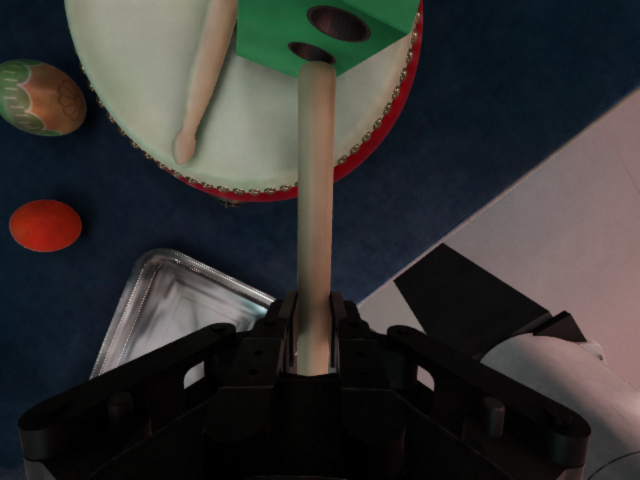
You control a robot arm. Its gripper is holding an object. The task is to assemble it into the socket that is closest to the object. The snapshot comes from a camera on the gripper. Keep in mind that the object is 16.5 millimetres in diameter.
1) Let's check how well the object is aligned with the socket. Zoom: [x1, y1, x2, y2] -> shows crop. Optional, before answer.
[220, 30, 390, 200]
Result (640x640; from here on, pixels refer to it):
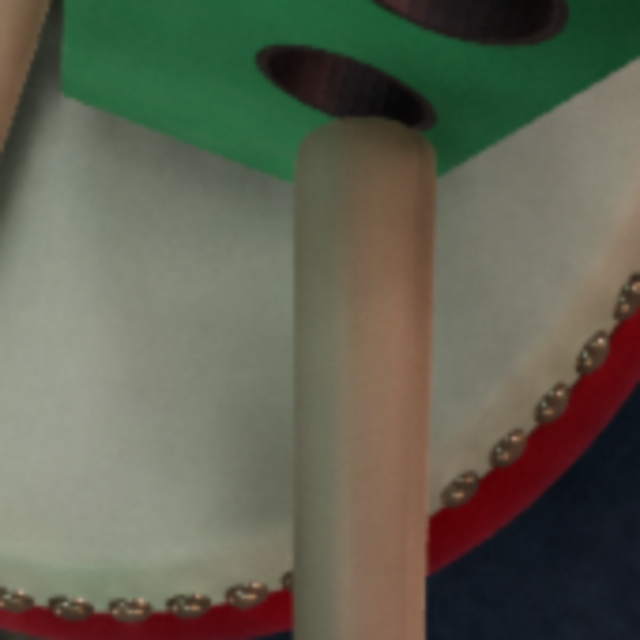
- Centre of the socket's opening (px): (346, 91)
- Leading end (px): (366, 132)
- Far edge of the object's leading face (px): (360, 154)
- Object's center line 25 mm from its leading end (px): (362, 362)
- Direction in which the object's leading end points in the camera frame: [0.02, -0.98, -0.21]
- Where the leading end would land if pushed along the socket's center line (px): (376, 90)
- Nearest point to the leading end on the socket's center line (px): (336, 132)

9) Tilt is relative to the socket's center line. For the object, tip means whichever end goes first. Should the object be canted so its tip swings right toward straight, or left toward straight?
Right

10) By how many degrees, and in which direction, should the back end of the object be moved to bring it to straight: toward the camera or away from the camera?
3°, away from the camera

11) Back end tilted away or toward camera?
toward

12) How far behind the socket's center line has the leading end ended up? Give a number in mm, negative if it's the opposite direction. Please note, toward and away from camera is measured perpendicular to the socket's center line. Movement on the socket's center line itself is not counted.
-4

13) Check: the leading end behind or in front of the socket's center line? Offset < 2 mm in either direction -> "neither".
In front

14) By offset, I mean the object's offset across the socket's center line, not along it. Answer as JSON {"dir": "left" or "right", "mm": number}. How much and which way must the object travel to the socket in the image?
{"dir": "left", "mm": 3}

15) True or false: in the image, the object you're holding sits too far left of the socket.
False
